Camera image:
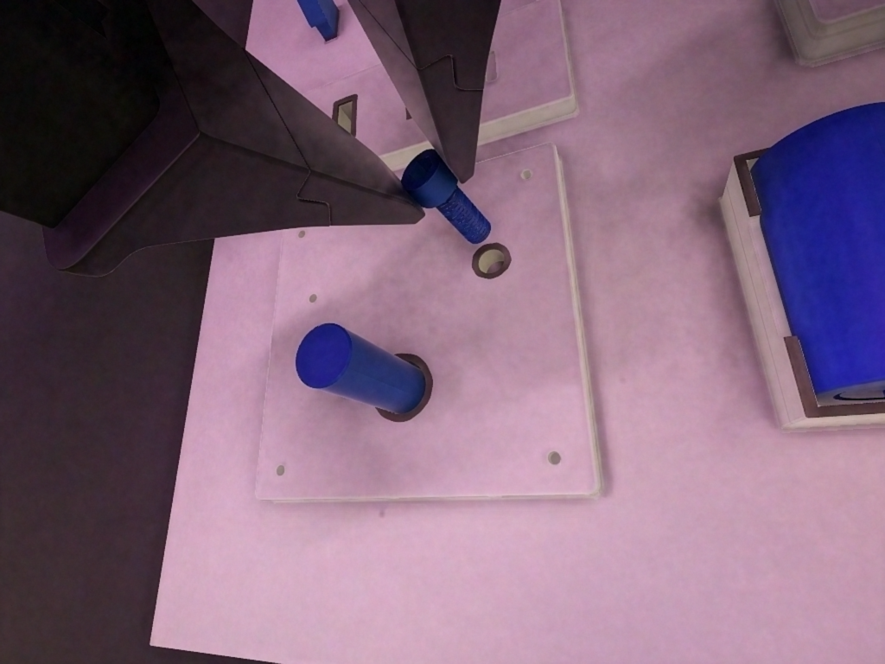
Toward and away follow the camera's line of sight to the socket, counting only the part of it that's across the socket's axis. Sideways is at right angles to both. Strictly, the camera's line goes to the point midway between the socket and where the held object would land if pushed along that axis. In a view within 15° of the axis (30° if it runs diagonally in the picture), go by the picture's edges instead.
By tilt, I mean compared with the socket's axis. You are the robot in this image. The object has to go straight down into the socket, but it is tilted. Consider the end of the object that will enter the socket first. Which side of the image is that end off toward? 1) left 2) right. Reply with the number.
2

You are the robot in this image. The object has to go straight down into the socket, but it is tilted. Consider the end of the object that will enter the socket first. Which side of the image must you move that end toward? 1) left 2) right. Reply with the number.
1

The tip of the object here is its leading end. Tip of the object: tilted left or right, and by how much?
Right by 9°

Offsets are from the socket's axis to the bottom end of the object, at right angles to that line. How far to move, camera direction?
2 mm toward the camera.

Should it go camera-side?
Yes.

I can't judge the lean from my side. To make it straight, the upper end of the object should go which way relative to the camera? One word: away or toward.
toward

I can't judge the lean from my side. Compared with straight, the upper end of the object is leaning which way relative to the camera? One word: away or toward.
away

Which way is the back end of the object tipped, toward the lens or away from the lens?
Away from the lens

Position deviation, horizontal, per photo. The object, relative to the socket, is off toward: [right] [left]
Right

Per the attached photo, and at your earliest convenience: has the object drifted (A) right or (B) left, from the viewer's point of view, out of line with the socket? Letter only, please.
A
